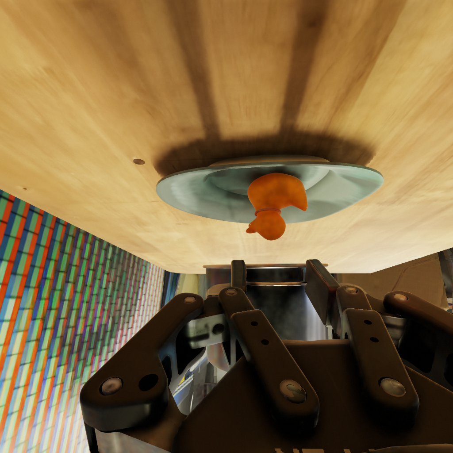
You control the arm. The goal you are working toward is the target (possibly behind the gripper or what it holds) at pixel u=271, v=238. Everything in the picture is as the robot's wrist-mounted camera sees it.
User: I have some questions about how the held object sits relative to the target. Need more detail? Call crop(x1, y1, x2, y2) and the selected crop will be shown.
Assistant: crop(190, 180, 400, 390)
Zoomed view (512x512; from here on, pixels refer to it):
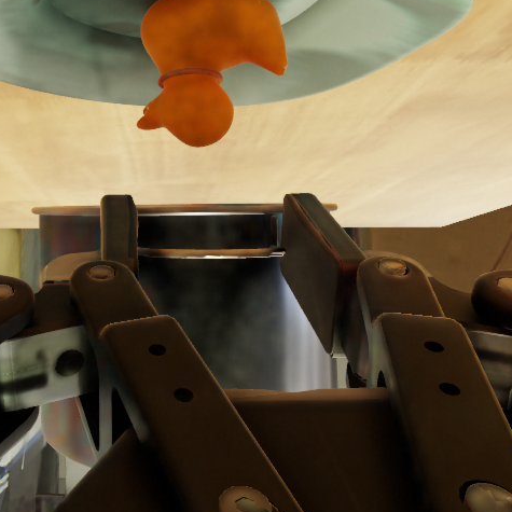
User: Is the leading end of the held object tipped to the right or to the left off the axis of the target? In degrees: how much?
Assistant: 0 deg
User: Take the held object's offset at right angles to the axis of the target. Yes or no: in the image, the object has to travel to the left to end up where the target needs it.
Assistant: No
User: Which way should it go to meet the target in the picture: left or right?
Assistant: Right
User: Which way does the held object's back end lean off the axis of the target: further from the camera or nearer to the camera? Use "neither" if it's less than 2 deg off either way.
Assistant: further
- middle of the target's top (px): (199, 142)
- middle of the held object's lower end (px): (180, 204)
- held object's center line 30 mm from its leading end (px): (183, 299)
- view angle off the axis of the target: 76 deg
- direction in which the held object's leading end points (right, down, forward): [-0.01, -0.99, 0.13]
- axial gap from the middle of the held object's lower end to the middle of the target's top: 20 mm
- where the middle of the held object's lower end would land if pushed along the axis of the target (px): (178, 143)
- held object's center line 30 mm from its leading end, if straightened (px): (183, 300)
